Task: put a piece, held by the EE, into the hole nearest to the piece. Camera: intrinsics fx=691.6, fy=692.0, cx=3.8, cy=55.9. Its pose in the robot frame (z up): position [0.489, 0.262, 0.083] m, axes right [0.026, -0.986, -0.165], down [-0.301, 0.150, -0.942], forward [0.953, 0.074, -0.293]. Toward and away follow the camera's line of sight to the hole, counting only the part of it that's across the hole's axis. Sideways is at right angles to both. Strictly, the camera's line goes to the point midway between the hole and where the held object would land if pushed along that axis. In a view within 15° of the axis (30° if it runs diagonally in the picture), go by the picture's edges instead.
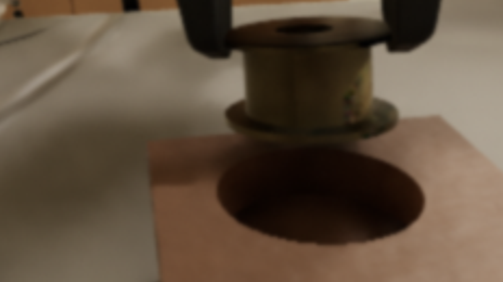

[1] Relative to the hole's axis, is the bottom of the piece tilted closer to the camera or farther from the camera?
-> Closer
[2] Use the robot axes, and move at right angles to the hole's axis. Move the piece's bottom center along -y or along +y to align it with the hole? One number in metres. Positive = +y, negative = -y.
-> 0.0028
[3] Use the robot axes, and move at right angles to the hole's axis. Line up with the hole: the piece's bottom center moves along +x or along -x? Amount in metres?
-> -x, 0.0087 m
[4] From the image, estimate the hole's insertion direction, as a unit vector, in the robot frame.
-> [0.00, 0.00, -1.00]
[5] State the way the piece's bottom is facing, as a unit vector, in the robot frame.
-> [-0.12, 0.04, -0.99]
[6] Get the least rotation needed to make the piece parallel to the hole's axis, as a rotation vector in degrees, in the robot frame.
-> [-2, -7, 0]
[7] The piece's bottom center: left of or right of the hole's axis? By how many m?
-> Left, 0.0004 m
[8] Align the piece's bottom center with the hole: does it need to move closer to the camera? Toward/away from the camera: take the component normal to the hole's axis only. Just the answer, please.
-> Yes
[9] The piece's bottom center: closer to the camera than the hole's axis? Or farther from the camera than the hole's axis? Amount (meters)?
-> Farther, 0.0092 m
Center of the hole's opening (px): (314, 190)
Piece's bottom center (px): (307, 118)
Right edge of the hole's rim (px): (424, 194)
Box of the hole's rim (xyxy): [216, 147, 424, 244]
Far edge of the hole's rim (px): (312, 147)
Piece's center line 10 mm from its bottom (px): (304, 42)
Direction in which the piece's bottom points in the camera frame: [0.12, 0.98, 0.18]
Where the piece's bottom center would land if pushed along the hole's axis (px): (309, 155)
